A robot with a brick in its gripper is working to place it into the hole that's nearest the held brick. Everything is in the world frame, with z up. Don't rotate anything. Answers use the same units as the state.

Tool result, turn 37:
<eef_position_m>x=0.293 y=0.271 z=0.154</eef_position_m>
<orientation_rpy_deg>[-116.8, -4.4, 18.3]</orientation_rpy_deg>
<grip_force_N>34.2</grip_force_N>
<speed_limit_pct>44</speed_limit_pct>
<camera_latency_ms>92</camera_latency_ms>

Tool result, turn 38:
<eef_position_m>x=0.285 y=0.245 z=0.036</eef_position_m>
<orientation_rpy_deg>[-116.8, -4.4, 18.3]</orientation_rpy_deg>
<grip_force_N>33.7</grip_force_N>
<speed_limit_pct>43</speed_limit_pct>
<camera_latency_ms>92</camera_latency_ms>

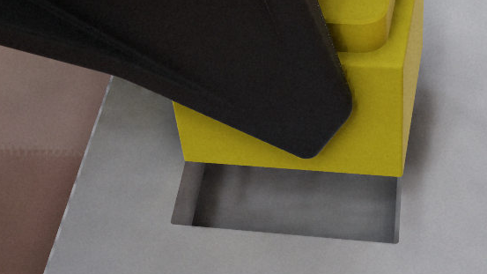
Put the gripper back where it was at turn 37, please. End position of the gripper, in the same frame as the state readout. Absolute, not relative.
x=0.293 y=0.271 z=0.154
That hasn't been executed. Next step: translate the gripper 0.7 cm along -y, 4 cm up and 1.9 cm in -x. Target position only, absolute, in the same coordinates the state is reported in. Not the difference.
x=0.266 y=0.238 z=0.076
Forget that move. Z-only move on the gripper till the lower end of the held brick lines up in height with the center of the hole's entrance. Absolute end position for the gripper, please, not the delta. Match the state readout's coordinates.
x=0.285 y=0.245 z=0.029
